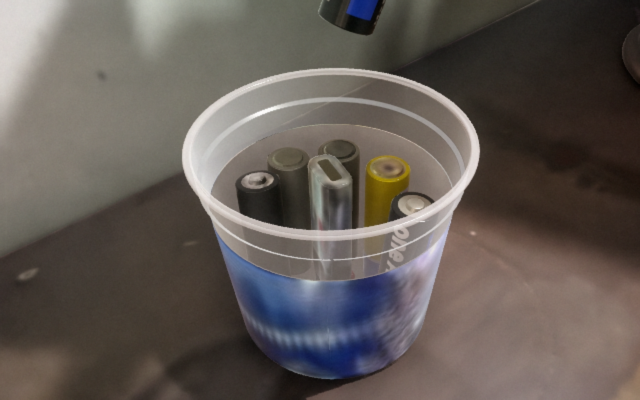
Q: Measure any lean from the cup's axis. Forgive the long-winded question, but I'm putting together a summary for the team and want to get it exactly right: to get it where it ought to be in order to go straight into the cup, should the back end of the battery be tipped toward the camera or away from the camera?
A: Toward
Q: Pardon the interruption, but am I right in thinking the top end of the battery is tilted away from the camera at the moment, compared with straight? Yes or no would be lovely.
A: Yes
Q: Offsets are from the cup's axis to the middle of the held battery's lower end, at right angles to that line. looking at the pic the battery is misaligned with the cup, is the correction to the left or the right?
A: to the left
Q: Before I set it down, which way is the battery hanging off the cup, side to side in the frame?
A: Right
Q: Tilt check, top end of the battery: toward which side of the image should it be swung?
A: Left
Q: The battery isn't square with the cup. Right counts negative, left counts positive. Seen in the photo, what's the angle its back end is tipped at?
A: -21°
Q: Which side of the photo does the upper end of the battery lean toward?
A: The right.
